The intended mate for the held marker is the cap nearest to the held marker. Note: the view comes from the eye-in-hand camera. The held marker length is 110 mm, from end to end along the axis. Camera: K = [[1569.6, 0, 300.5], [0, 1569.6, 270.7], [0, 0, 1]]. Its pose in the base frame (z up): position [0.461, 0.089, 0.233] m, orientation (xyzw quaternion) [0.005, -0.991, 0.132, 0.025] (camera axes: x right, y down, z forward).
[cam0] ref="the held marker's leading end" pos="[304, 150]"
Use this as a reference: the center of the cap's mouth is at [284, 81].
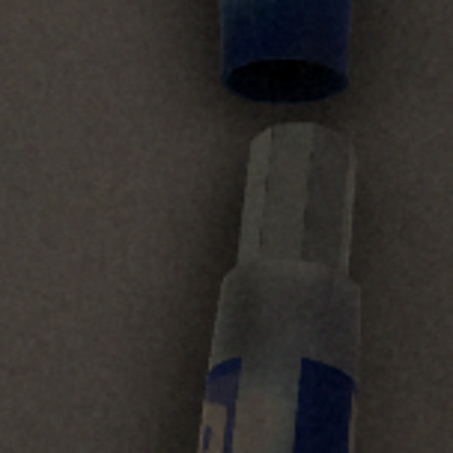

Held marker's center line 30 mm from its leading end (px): [282, 379]

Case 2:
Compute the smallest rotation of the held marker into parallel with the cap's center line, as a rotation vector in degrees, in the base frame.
[-12, 0, 5]
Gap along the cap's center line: 9.8 mm

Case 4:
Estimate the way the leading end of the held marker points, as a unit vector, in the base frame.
[-0.09, -0.98, -0.20]
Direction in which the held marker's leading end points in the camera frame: [0.08, -0.89, 0.45]
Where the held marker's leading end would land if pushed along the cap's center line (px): [304, 74]

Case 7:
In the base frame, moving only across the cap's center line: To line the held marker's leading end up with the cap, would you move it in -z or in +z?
-z

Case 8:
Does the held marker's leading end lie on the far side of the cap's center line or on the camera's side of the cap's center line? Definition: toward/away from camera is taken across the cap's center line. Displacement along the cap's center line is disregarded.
Camera's side

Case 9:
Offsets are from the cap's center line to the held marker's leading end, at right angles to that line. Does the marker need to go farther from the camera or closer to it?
Farther from the camera, by 2.5 mm.

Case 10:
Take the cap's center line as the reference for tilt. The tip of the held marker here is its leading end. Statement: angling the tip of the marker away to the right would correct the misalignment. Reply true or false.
false

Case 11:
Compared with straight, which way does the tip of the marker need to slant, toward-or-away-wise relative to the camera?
Toward the camera

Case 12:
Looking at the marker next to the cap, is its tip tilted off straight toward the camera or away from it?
Its tip is tilted off away from the camera.

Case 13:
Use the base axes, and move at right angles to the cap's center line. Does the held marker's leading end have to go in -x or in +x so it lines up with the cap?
+x

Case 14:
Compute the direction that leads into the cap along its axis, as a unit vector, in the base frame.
[-0.01, -1.00, 0.00]
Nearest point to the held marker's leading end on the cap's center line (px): [283, 156]
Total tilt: 12.6 degrees
